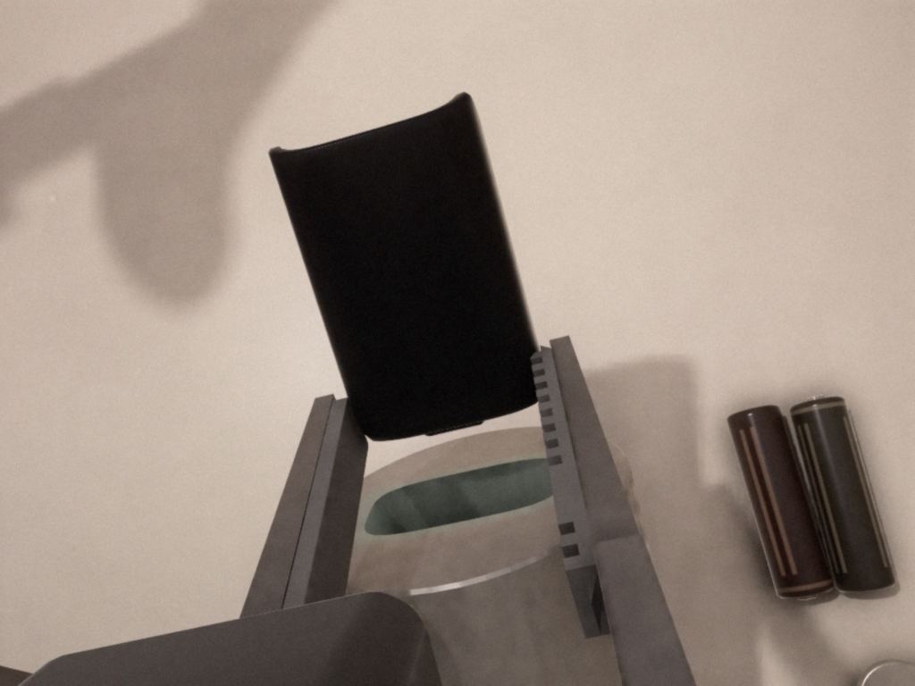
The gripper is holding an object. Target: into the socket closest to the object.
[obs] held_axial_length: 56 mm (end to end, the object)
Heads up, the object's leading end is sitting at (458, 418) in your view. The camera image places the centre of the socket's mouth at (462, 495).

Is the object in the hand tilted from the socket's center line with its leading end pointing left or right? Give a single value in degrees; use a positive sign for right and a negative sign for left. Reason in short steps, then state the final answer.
Leading end at (458, 418)
50 mm back along its center line: (381, 154)
If it were straight, that would be at (382, 154)
The difference has a component of 1.3 px left
At about 5.78 px/mm, that's 1.3 / 5.78 = 0.2 mm
Its rear end leans asin(0.2 / 50) = 0° that way
Answer: 0
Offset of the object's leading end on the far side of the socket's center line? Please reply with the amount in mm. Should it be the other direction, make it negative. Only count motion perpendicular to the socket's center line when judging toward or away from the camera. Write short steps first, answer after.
Leading end at (458, 418), socket at (462, 495)
Gap along the axis ≈ 16.1 mm
Pushed straight in, it lands at (480, 495)
Its miss has a component of 5.5 px to the near side
Scale that way ≈ 2.12 px/mm
Offset = 5.5 / 2.12 = 2.6 mm
Answer: -2.6
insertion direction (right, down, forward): [0.26, 0.94, 0.23]
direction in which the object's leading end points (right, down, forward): [0.27, 0.93, 0.24]
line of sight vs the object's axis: 71°
